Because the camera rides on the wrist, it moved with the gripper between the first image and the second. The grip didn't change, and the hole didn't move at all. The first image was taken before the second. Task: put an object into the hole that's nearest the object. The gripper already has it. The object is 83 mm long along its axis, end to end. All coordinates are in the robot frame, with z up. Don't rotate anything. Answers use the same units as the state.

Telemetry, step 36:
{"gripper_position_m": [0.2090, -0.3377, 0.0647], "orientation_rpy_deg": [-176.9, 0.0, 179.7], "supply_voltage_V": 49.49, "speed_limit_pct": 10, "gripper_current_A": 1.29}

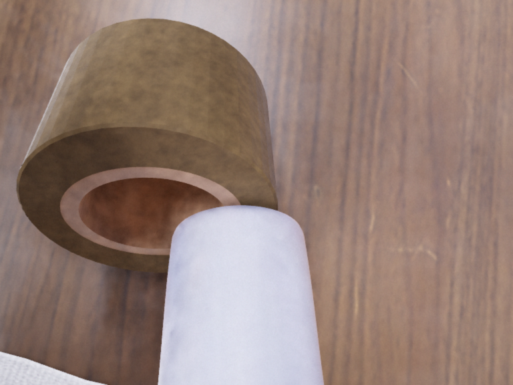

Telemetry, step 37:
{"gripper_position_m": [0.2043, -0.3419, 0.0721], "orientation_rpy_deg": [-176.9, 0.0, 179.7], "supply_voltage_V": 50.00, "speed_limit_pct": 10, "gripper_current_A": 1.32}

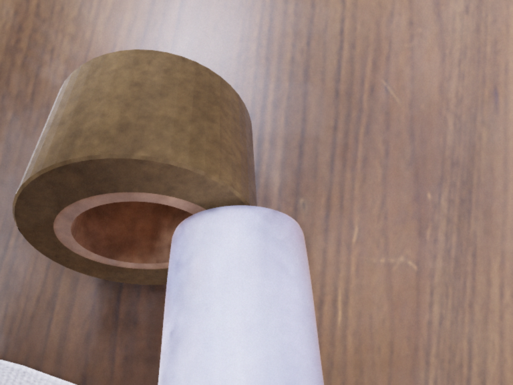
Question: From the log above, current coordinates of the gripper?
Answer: [0.2043, -0.3419, 0.0721]

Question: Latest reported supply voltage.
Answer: 50.00 V
